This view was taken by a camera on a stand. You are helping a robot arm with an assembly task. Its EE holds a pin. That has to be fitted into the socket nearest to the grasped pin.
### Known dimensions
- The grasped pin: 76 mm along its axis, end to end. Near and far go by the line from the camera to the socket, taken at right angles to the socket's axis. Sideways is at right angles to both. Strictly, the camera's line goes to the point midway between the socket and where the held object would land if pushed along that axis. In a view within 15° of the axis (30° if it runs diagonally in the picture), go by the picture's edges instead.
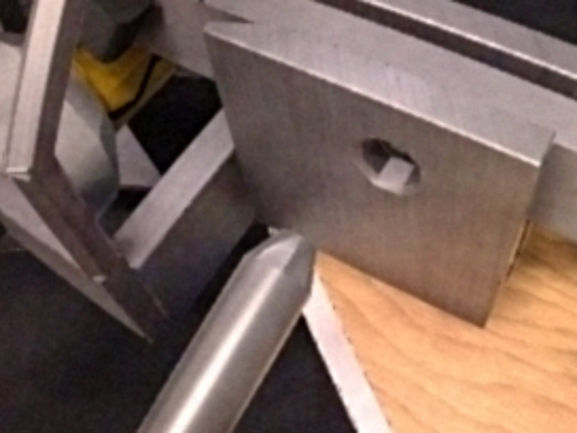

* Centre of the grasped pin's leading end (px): (300, 238)
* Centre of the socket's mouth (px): (388, 166)
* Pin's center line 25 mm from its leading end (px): (186, 429)
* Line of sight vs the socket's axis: 59°
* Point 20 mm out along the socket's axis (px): (311, 281)
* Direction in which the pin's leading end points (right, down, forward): [0.47, -0.80, 0.37]
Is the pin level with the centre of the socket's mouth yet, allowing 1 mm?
No
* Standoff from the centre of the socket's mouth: 19.3 mm
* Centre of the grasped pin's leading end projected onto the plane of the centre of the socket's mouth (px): (383, 121)
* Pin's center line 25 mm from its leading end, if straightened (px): (172, 423)
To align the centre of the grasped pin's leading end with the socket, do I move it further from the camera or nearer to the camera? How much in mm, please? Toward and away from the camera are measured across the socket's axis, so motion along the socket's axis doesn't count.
Further, 8.4 mm
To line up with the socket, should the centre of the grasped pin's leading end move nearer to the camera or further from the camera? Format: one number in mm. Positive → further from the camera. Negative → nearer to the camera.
+8.4
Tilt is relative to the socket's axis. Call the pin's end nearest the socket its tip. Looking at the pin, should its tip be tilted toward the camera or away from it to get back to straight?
away
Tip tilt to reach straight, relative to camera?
10° away from the camera.
